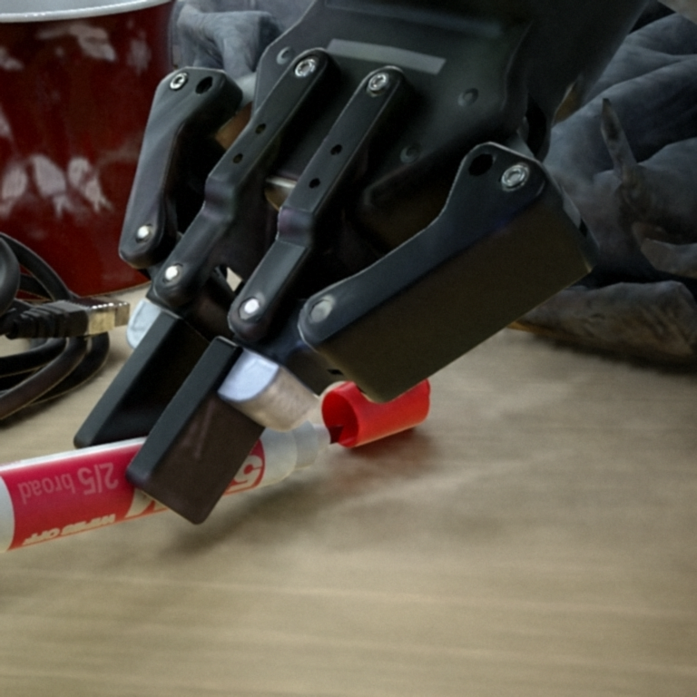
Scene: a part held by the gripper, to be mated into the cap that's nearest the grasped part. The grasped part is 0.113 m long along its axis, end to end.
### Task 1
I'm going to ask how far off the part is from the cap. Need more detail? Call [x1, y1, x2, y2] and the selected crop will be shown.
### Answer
[220, 330, 390, 500]
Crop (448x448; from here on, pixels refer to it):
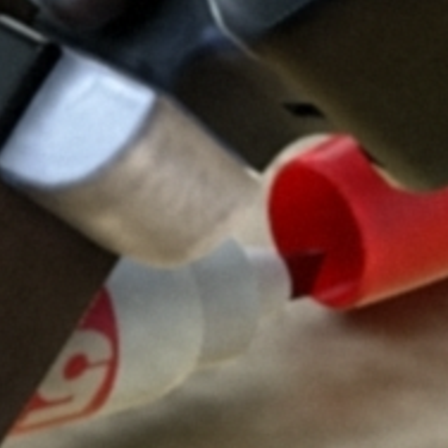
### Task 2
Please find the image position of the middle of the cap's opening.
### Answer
(317, 234)
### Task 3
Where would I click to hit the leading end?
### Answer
(319, 261)
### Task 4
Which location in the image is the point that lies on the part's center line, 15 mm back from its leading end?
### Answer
(198, 288)
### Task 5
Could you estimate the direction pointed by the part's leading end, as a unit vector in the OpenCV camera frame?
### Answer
[0.75, -0.12, 0.65]
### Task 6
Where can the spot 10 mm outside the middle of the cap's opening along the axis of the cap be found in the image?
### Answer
(239, 268)
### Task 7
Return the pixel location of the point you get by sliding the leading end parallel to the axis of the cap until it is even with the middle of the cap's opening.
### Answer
(326, 259)
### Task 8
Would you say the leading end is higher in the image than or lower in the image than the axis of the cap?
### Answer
Lower
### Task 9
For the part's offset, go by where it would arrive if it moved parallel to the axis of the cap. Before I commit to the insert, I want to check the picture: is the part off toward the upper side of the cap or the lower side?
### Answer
It's off toward the lower side in the picture.
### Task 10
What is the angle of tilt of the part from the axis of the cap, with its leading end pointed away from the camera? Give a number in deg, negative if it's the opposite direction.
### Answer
4
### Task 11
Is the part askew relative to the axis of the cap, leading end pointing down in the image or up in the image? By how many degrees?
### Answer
9° down
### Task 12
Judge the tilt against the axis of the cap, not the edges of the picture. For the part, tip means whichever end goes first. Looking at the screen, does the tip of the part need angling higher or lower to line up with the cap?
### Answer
Higher
